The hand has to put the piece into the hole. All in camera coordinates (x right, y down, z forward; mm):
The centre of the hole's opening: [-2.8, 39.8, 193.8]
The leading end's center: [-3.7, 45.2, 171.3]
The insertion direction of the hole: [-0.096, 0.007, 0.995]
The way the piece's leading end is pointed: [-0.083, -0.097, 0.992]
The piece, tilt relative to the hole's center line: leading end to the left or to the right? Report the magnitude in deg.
1° right
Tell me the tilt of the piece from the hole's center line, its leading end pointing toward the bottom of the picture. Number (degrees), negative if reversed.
-6
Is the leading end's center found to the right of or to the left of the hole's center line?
Left
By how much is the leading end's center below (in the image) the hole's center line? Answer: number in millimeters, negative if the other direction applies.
5.6
